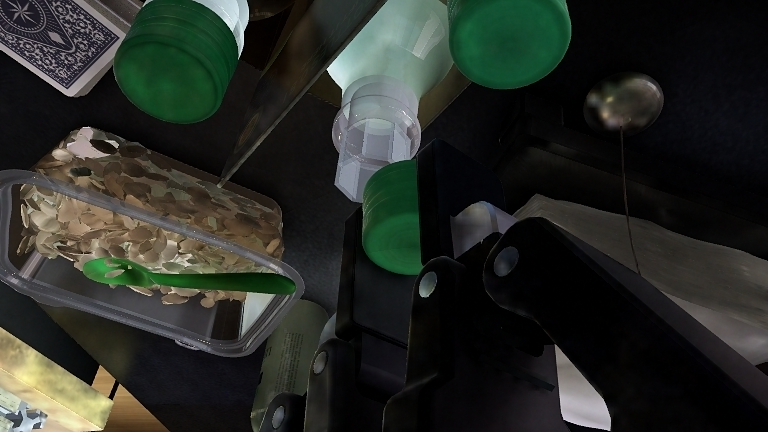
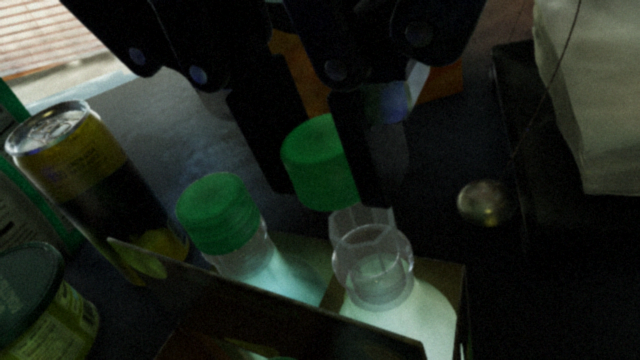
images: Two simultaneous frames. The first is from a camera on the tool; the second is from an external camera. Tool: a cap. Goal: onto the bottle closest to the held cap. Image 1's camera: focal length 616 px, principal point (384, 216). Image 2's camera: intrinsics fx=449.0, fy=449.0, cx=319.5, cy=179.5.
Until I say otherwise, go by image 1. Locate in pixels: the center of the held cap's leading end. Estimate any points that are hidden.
(412, 192)
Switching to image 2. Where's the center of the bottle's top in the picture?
(360, 220)
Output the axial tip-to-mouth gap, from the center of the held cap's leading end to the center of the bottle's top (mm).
5.8 mm
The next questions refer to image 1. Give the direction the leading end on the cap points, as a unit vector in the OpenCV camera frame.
[0.01, -0.73, 0.68]
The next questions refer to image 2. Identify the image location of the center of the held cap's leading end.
(339, 184)
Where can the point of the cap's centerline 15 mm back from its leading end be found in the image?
(324, 145)
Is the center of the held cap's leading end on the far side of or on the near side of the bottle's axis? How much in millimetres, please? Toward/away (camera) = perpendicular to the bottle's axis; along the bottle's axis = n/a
far side, 11.2 mm
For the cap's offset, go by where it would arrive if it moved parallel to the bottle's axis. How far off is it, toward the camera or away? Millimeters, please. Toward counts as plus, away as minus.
-11.2 mm
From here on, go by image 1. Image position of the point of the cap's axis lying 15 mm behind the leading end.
(413, 236)
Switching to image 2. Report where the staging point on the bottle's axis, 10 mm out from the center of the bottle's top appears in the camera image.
(352, 196)
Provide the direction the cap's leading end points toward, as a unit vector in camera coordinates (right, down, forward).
[0.31, 0.73, 0.61]
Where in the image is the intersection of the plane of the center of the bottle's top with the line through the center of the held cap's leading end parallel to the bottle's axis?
(343, 197)
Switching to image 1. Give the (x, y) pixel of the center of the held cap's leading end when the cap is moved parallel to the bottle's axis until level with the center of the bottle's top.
(413, 176)
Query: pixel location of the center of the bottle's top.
(371, 180)
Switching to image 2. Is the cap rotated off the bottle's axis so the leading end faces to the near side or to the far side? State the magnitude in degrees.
near side, 3°
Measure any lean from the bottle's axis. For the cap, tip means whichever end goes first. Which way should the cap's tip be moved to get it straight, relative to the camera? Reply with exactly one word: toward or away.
away
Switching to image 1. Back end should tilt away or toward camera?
away
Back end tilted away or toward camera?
toward
